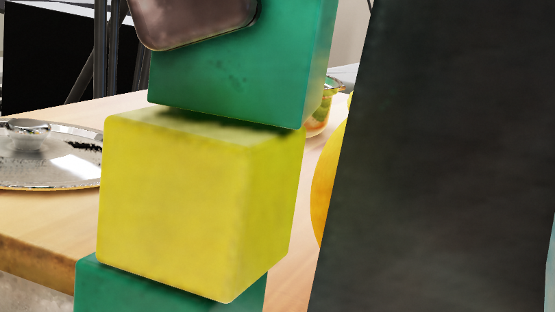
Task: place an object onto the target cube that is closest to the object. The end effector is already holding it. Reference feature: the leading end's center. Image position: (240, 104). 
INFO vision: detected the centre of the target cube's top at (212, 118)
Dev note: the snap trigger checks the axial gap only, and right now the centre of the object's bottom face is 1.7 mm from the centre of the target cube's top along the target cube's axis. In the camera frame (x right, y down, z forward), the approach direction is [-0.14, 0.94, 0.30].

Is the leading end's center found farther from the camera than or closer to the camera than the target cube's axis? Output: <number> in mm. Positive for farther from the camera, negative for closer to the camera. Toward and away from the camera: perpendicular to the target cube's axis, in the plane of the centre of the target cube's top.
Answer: 8.9
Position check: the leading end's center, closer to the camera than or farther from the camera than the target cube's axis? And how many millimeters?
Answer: farther, 8.9 mm
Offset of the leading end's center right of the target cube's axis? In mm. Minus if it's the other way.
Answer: 5.1
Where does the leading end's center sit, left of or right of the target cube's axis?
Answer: right
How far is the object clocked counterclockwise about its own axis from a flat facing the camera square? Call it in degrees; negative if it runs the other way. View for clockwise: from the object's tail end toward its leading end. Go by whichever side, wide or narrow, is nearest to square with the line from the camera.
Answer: -13
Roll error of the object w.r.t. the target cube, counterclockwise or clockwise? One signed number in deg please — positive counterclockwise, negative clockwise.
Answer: 11
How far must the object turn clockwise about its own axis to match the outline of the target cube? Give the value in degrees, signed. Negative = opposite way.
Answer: 11
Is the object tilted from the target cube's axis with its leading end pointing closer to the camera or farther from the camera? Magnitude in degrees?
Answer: 0 degrees
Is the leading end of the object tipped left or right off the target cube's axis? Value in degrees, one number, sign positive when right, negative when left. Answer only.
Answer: 0
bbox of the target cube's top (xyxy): [101, 95, 310, 149]
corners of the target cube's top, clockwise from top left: (101, 112), (183, 95), (310, 124), (250, 149)
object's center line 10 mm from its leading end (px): (247, 54)
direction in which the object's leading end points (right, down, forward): [-0.14, 0.95, 0.30]
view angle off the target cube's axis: 78 degrees
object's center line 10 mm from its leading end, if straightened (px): (247, 54)
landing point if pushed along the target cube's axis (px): (239, 112)
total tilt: 0 degrees
